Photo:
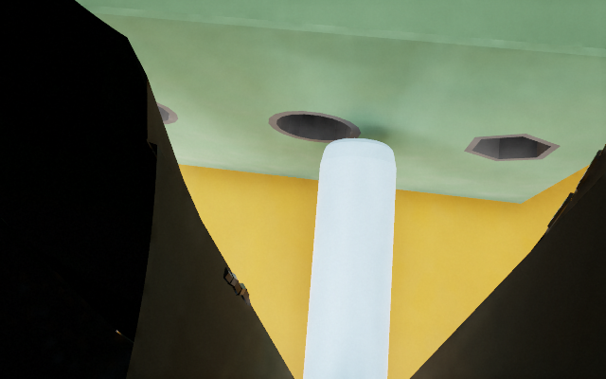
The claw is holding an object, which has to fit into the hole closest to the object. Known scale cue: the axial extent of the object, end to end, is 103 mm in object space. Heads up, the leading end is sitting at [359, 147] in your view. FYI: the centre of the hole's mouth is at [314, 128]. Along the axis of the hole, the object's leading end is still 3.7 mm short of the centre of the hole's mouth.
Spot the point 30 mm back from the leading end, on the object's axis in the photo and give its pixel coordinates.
[348, 319]

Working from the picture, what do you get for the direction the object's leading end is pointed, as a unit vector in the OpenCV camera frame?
[0.08, -0.97, 0.21]

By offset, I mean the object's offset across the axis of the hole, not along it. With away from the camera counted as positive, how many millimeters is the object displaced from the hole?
-3.2 mm

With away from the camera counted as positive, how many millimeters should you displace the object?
3.2 mm

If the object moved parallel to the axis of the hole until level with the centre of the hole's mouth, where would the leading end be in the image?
[361, 128]

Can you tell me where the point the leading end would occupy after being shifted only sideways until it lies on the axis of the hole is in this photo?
[311, 146]

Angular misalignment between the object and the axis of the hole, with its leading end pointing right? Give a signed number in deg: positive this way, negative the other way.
-3

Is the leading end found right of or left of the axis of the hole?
right
